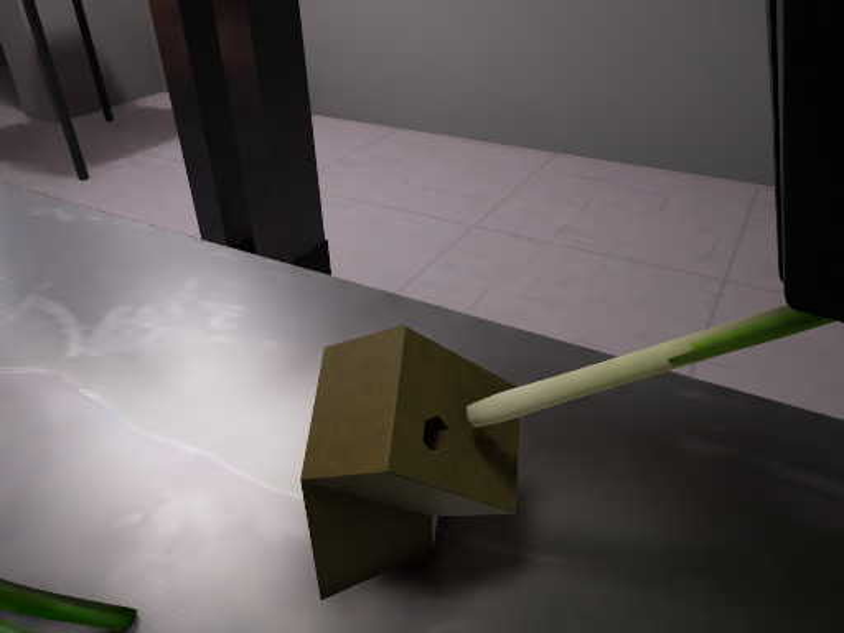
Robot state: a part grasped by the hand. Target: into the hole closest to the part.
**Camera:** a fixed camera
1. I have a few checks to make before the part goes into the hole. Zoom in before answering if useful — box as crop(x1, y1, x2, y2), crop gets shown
crop(390, 300, 620, 530)
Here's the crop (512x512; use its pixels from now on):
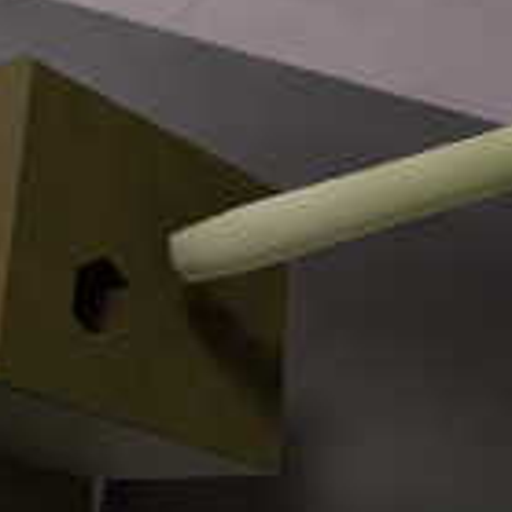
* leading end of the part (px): [175, 259]
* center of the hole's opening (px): [102, 299]
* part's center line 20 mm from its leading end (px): [351, 205]
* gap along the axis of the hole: 3.0 mm
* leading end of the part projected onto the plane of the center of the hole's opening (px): [152, 262]
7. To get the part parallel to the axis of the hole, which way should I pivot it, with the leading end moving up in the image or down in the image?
up
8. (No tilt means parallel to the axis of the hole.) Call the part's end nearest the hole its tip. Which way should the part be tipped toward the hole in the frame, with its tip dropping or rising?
rising
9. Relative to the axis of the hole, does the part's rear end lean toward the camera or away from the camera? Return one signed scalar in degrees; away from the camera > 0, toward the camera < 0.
7
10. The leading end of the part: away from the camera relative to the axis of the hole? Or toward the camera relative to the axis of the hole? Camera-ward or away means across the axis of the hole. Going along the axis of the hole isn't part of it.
away
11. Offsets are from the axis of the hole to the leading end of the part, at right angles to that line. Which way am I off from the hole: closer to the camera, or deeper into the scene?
Deeper into the scene.
